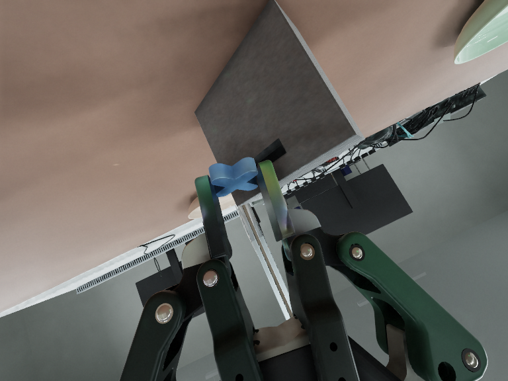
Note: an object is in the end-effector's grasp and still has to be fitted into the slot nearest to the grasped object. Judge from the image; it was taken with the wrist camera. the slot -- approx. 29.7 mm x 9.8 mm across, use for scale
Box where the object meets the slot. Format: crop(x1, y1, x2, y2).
crop(180, 110, 320, 250)
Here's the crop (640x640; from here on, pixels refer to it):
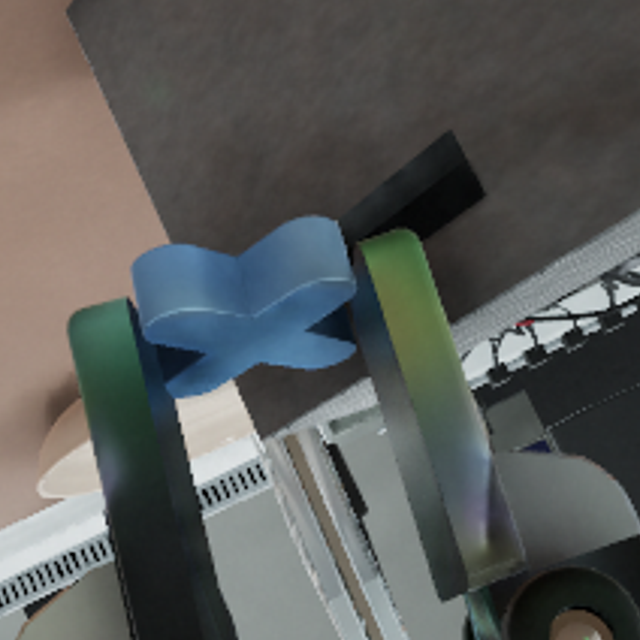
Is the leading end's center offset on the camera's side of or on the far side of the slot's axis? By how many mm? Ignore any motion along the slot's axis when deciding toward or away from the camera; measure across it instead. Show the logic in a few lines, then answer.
Leading end at (339, 331), slot at (384, 225)
Gap along the axis ≈ 9.5 mm
Pushed straight in, it lands at (381, 323)
Its miss has a component of 13.6 px away from the camera
Scale that way ≈ 6.05 px/mm
Offset = 13.6 / 6.05 = 2.2 mm
So: Far side, 2.2 mm
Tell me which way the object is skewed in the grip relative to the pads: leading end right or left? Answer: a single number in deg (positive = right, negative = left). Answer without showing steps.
45
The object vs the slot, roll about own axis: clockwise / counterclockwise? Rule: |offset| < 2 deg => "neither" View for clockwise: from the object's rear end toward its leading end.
neither
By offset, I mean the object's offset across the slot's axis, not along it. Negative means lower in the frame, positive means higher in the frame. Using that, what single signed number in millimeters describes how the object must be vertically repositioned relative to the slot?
+13.1 mm
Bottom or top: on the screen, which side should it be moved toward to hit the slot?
top
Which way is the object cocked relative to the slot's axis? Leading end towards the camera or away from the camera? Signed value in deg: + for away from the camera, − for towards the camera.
-4
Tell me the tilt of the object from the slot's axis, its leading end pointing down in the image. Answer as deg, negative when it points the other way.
14
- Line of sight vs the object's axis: 43 deg
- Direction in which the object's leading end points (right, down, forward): [0.68, 0.09, 0.73]
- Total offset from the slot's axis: 13.3 mm
